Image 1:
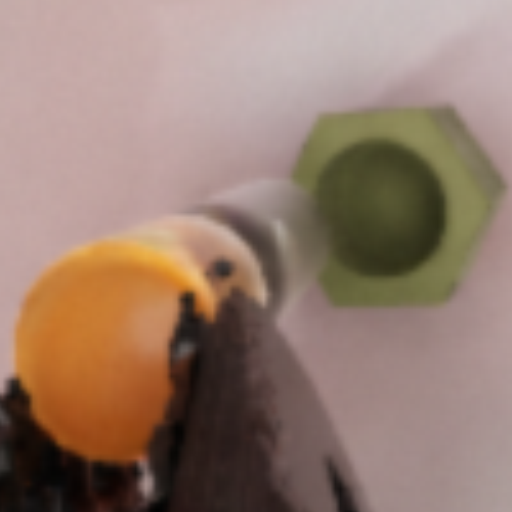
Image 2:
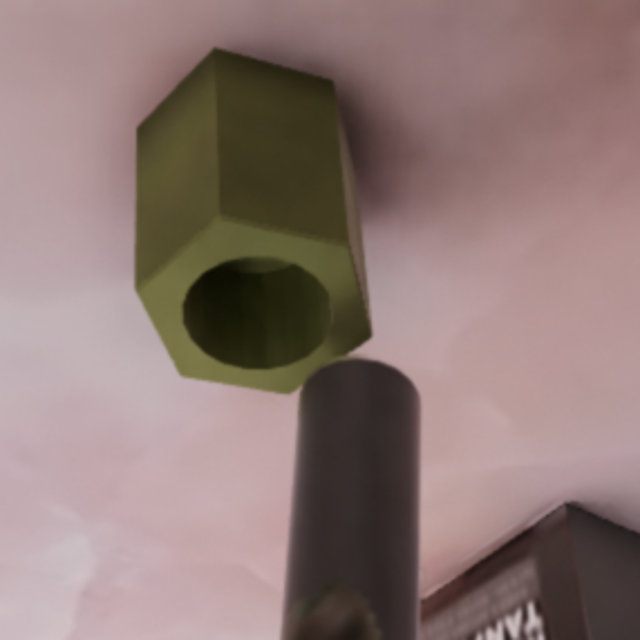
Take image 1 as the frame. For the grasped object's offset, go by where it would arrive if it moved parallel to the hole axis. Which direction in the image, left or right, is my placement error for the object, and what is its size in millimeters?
Left, 12.7 mm

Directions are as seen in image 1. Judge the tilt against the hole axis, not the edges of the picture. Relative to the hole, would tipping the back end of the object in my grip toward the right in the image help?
No

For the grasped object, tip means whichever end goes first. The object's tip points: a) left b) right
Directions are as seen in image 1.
a

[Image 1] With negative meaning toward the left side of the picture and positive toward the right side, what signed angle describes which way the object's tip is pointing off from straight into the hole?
-7°

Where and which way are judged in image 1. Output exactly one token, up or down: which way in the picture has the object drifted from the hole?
down

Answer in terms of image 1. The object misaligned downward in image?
Yes
